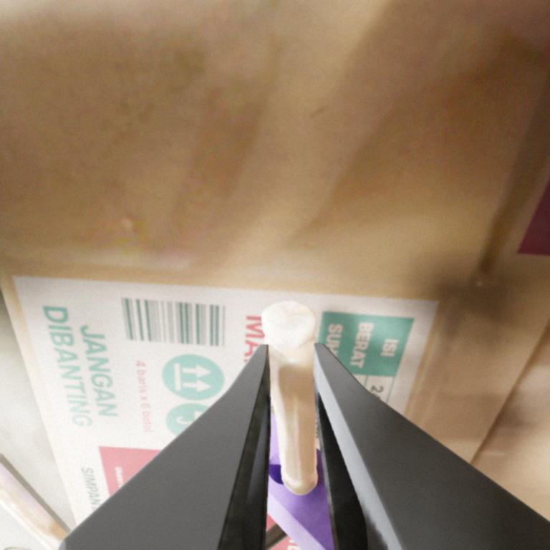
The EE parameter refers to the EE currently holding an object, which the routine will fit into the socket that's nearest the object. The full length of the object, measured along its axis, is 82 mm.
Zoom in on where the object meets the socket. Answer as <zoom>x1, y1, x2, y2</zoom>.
<zoom>200, 360, 390, 550</zoom>
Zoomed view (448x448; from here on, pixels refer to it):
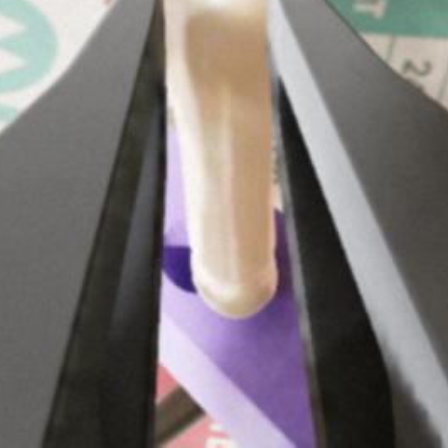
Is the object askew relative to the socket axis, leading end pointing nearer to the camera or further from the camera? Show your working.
Leading end at [234, 277]
50 mm back along its center line: [220, 71]
If it were straight, that would be at [171, 74]
The difference has a component of 10.8 px nearer to the camera
At about 5.06 px/mm, that's 10.8 / 5.06 = 2.1 mm
Its tail end leans asin(2.1 / 50) = 2° that way, so its leading end points further from the camera
Answer: further
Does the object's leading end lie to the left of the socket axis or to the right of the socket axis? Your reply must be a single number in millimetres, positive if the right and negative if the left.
4.6
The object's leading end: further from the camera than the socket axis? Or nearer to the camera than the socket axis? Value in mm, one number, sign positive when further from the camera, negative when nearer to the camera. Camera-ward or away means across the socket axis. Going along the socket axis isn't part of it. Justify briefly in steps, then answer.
Leading end at [234, 277], socket at [198, 251]
Gap along the axis ≈ 1.5 mm
Pushed straight in, it lands at [235, 282]
Its miss has a component of 42.2 px nearer to the camera
Scale that way ≈ 5.22 px/mm
Offset = 42.2 / 5.22 = 8.1 mm
Answer: -8.1
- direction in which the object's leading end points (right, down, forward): [0.07, 0.87, 0.49]
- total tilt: 8 deg
